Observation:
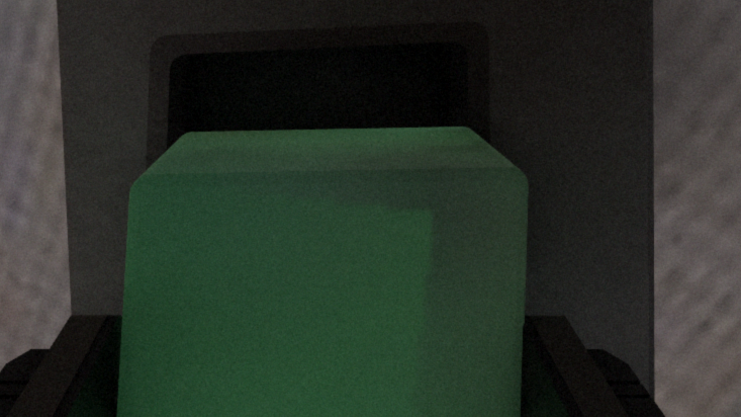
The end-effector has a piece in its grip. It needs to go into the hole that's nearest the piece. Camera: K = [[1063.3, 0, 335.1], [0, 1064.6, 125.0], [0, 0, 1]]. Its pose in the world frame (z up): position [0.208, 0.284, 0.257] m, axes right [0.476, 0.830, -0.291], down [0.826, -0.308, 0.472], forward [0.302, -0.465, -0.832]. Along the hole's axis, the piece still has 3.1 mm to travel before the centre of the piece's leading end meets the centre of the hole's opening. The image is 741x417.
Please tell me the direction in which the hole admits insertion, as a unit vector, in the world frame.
[0.22, -0.47, -0.86]
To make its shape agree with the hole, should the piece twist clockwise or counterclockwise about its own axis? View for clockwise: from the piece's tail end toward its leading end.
counterclockwise
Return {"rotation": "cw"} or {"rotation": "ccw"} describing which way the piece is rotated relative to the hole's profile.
{"rotation": "cw"}
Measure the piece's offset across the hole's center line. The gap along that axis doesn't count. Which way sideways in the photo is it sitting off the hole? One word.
right
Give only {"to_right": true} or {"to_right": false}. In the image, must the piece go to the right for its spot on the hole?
{"to_right": false}
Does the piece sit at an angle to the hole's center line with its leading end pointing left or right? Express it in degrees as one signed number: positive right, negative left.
0
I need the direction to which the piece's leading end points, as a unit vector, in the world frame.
[0.19, -0.44, -0.88]
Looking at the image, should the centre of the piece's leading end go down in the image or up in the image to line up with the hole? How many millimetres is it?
up, 14 mm
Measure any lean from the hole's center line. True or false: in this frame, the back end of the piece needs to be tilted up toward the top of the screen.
True
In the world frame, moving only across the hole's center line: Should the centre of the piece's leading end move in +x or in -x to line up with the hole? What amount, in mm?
-x, 12 mm
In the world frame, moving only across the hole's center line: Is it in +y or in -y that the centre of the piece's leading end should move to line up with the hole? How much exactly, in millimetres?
+y, 4 mm
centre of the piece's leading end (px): (316, 269)
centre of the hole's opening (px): (312, 192)
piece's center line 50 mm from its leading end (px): (318, 364)
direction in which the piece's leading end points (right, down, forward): [-0.02, -0.12, 0.99]
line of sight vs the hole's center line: 8°
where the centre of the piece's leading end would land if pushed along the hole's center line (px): (316, 265)
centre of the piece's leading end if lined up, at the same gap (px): (313, 194)
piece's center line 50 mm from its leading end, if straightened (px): (321, 347)
